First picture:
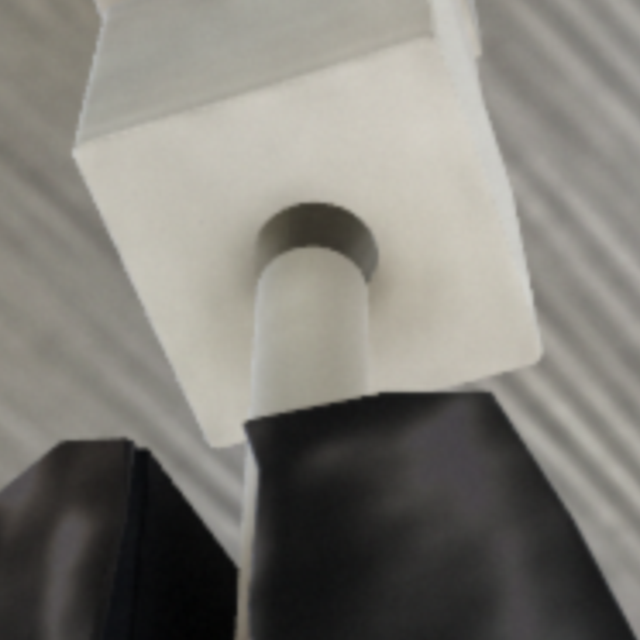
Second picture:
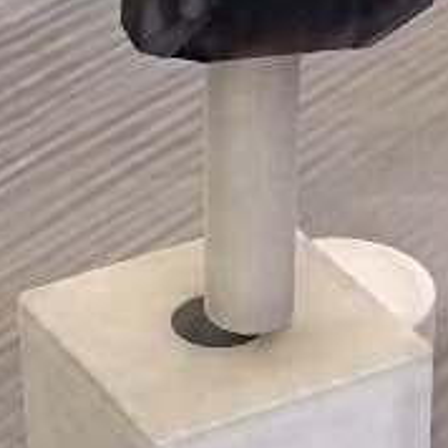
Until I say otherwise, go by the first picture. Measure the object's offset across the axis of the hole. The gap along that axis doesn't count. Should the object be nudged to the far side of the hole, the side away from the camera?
No

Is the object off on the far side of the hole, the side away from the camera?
Yes

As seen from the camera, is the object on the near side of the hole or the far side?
far
